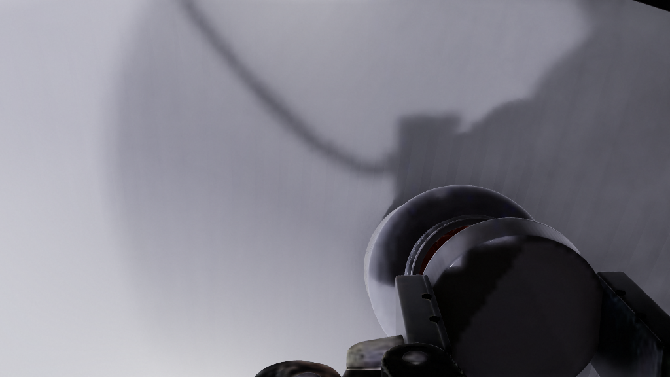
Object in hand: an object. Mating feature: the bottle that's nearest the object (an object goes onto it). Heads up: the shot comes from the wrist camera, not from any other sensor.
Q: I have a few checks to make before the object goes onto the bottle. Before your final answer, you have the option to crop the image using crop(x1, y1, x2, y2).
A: crop(330, 37, 670, 377)
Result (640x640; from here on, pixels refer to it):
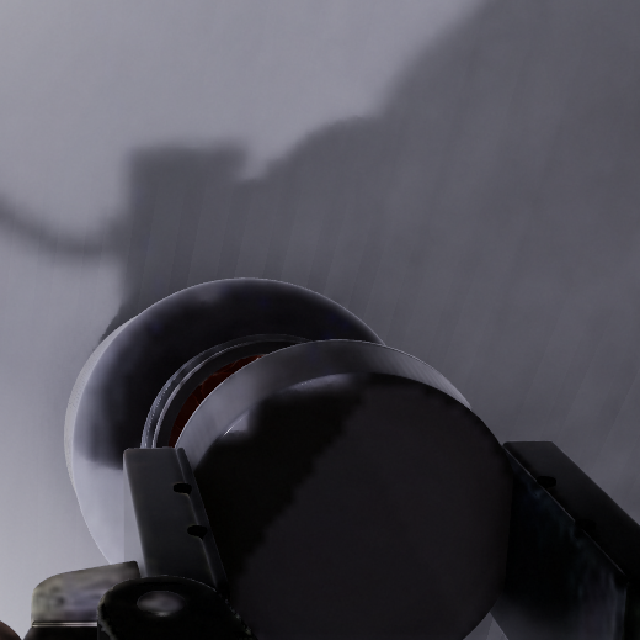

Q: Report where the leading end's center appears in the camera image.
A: (327, 494)

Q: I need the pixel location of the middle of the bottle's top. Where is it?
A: (277, 464)

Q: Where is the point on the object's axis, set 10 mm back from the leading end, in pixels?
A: (347, 531)

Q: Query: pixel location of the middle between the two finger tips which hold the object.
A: (330, 520)

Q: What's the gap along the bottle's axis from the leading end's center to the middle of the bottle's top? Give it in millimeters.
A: Hard to tell when looking along the axis: about 8 to 28 mm. A look from the side would help.

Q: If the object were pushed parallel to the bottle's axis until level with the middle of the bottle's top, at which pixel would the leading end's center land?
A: (288, 479)

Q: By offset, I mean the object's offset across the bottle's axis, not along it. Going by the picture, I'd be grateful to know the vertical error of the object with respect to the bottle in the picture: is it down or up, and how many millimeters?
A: Down, 2.1 mm

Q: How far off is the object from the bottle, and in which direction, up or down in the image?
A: 2.1 mm down

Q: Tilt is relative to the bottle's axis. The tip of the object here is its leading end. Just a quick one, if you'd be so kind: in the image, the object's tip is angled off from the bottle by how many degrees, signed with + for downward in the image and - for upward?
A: -20°
